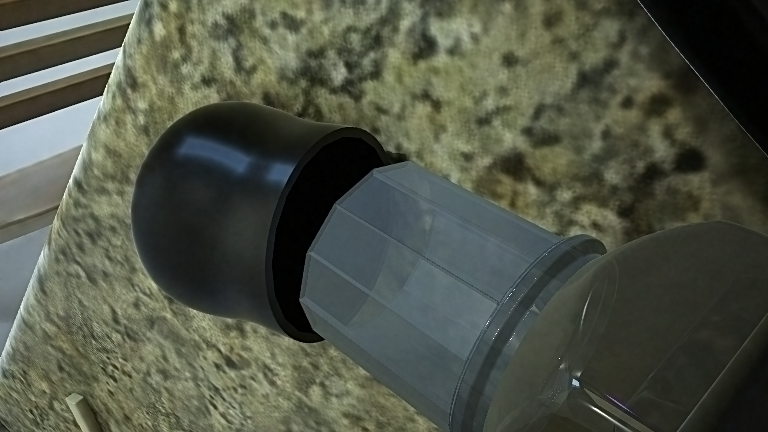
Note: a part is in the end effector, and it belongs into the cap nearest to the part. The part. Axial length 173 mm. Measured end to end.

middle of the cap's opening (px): (338, 236)
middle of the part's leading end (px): (374, 251)
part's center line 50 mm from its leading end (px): (584, 384)
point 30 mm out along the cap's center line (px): (467, 271)
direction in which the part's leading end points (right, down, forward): [-0.72, -0.42, 0.55]
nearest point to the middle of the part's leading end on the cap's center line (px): (367, 244)
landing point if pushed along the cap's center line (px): (345, 243)
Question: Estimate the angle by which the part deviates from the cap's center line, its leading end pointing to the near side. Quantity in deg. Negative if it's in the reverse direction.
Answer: -4.8
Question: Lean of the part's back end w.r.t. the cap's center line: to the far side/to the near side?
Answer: near side
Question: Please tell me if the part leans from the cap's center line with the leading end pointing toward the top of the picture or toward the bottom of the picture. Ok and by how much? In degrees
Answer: up, 14.1°
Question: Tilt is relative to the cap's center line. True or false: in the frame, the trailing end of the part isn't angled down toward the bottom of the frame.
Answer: False
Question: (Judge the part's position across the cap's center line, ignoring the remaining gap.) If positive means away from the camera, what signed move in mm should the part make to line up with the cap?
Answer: -3.3 mm
